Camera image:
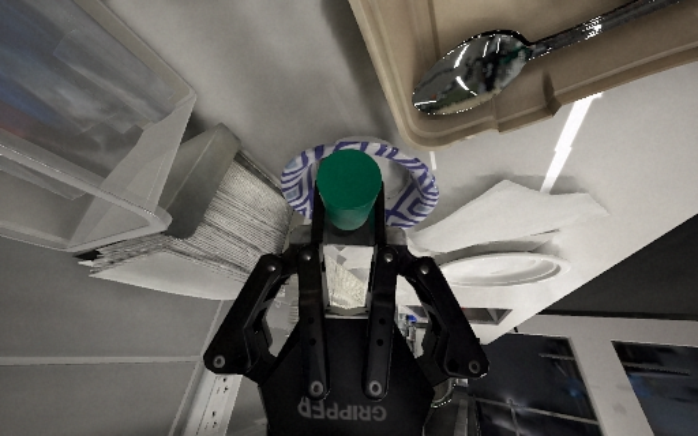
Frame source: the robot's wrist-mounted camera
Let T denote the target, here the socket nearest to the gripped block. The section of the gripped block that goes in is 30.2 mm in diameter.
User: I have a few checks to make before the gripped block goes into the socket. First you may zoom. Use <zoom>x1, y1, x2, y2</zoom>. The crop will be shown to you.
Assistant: <zoom>270, 140, 410, 280</zoom>
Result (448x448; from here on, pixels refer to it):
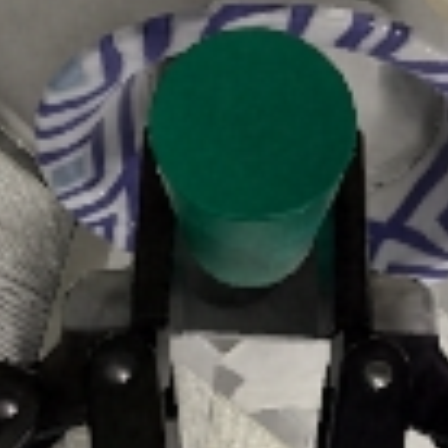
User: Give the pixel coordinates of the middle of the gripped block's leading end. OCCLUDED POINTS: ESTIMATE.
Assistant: (249, 223)
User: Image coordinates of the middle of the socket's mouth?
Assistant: (231, 252)
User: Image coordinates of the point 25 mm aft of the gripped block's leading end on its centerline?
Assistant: (251, 190)
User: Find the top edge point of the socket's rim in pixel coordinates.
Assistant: (231, 197)
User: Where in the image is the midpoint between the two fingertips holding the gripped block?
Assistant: (252, 142)
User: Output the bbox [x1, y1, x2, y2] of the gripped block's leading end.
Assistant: [183, 161, 314, 287]
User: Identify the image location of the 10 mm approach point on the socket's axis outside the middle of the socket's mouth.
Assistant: (231, 244)
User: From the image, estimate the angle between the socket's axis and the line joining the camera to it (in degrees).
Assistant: 12
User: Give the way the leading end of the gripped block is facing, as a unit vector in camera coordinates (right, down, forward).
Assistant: [-0.02, 0.21, 0.98]
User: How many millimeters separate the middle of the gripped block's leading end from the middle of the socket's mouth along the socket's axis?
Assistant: Can't tell exactly from nearly end-on: roughly 34 to 55 mm. A side view would settle it.
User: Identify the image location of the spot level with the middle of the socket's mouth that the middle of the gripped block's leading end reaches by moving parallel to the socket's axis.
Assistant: (244, 260)
